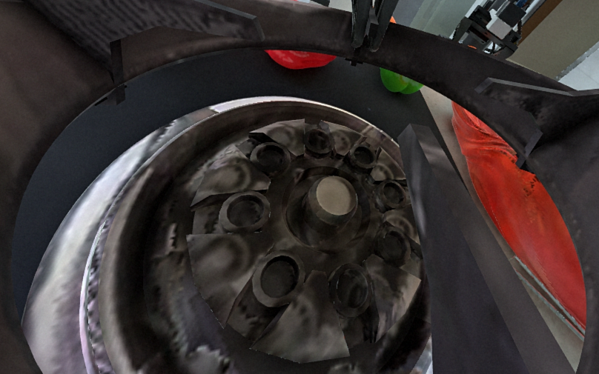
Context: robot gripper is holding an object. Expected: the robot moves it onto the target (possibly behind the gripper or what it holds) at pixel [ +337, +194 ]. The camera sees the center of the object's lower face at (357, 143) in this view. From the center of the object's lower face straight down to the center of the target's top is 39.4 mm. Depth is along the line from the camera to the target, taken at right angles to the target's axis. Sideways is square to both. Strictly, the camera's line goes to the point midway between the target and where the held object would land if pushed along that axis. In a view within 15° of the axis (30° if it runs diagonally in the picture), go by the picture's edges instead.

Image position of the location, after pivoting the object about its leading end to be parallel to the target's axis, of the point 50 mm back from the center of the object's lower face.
(409, 63)

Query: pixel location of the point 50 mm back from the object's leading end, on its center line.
(388, 49)

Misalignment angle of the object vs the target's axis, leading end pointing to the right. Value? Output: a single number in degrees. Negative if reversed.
12

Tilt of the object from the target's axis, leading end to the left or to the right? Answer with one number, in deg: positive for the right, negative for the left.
12

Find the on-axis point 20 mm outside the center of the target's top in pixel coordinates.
(349, 178)

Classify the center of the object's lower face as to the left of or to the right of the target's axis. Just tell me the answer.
Left

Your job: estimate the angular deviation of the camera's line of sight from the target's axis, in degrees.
33°

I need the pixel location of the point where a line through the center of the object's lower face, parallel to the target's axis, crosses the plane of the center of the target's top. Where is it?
(333, 180)

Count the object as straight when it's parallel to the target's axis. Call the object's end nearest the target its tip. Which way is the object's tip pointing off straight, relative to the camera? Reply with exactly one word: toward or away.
toward

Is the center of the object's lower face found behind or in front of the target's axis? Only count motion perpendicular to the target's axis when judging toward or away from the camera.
Behind

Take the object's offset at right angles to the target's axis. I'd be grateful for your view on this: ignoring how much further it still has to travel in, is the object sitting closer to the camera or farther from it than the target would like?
farther
